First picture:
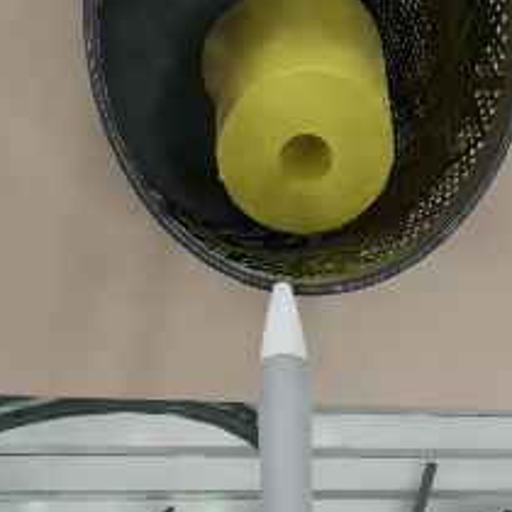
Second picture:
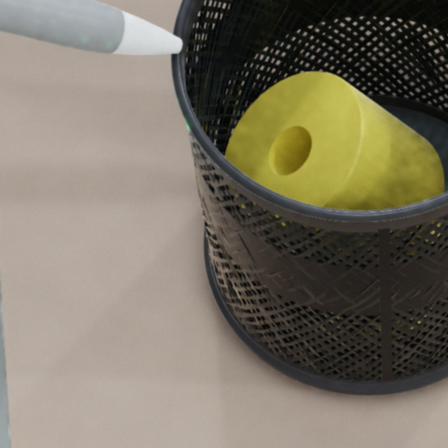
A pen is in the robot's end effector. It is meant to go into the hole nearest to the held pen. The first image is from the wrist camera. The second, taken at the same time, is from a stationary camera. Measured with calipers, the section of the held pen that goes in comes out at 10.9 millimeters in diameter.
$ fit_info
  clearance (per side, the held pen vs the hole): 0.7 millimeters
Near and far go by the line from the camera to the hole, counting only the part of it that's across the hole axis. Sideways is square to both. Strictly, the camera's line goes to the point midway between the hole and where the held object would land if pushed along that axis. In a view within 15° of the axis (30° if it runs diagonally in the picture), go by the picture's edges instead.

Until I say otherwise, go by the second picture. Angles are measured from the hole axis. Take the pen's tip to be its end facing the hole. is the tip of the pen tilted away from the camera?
no
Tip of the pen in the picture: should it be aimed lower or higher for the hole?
lower
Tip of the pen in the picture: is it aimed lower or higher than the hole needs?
higher
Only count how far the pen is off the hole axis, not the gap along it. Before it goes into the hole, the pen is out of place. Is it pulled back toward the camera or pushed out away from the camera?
Pushed out
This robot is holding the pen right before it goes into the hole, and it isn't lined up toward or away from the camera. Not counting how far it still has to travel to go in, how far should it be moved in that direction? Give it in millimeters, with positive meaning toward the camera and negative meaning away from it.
+4.1 mm
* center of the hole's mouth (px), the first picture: (305, 159)
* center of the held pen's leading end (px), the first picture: (282, 285)
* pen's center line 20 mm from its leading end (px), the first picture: (284, 383)
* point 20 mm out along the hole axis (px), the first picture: (309, 221)
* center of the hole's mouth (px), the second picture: (290, 150)
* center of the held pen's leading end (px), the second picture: (179, 46)
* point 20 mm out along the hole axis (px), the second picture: (235, 114)
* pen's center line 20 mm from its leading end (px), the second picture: (96, 27)
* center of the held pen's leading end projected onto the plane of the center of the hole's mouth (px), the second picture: (293, 123)
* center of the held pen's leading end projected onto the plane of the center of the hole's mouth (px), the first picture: (277, 149)
